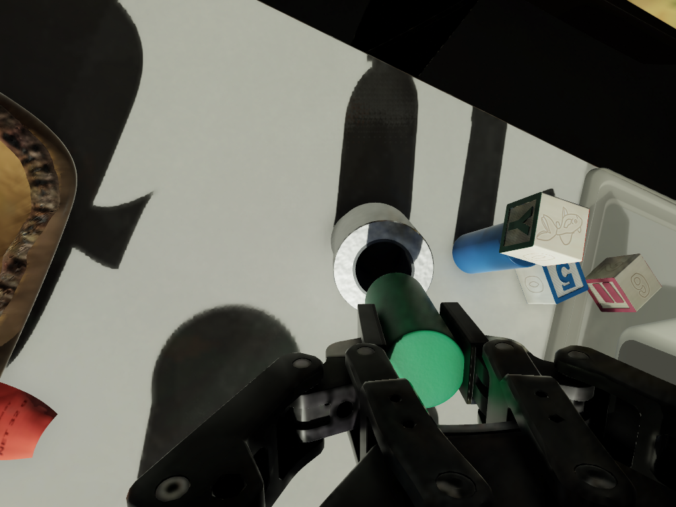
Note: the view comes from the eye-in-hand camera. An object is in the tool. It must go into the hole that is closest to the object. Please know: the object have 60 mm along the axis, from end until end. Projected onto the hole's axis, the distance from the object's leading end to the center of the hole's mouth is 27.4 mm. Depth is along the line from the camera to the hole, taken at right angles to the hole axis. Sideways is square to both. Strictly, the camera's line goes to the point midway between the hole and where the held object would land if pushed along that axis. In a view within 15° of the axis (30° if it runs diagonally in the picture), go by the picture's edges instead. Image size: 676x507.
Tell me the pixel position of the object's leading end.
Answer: [395, 302]
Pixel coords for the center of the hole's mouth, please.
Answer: [383, 270]
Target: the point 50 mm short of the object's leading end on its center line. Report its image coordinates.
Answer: [416, 352]
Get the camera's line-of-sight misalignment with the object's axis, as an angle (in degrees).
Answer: 22.5°
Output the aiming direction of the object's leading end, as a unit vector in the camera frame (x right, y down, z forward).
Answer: [-0.02, -0.25, 0.97]
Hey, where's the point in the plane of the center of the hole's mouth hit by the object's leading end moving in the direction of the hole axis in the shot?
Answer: [388, 282]
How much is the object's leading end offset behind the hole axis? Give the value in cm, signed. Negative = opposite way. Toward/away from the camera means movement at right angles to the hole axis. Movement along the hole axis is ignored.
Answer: +0.7
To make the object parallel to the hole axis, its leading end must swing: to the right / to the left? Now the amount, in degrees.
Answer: Right, 1.1°
